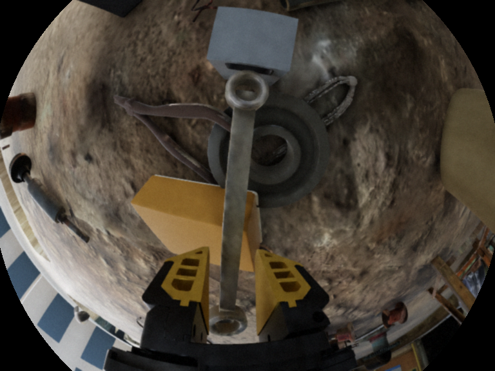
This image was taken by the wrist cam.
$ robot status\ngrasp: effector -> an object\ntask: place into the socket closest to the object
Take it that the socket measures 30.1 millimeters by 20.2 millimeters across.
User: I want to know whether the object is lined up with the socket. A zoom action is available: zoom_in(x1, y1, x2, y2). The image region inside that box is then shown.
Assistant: zoom_in(170, 0, 360, 190)
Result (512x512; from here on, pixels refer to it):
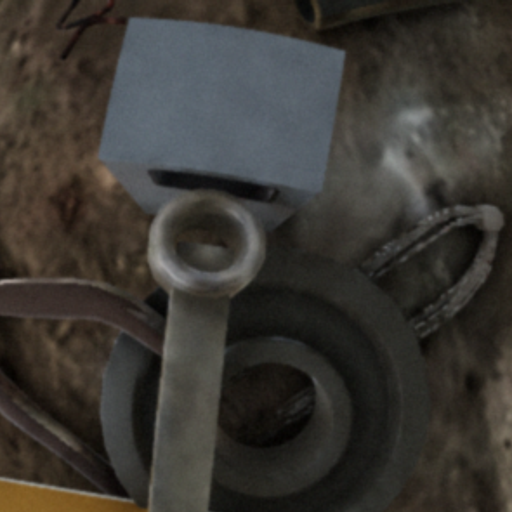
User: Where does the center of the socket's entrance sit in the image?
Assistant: (213, 185)
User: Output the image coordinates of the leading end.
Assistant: (209, 200)
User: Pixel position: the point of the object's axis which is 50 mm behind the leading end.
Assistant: (191, 388)
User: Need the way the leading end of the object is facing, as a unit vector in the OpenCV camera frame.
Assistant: [0.08, -0.99, -0.15]
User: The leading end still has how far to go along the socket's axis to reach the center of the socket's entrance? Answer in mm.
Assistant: 5 mm
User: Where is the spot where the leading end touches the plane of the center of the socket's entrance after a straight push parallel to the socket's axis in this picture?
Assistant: (212, 183)
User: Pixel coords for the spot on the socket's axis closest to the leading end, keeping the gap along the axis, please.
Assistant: (210, 201)
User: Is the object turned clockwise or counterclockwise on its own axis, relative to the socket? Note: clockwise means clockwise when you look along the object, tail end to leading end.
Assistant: clockwise
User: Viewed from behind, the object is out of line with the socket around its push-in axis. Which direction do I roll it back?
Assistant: Counterclockwise
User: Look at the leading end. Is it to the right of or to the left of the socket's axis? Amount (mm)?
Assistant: 0 mm
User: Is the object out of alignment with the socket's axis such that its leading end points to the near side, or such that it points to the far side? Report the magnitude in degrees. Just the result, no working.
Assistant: far side, 17.2°
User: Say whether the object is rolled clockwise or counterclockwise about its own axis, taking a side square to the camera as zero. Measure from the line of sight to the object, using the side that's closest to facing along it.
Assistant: clockwise
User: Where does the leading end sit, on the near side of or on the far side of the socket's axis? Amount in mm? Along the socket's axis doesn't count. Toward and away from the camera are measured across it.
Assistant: Can't tell exactly from this view: somewhere between 5 mm to the near side and 5 mm to the far side. A closer look or another angle would help.
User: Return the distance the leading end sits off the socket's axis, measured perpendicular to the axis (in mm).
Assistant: 3 mm
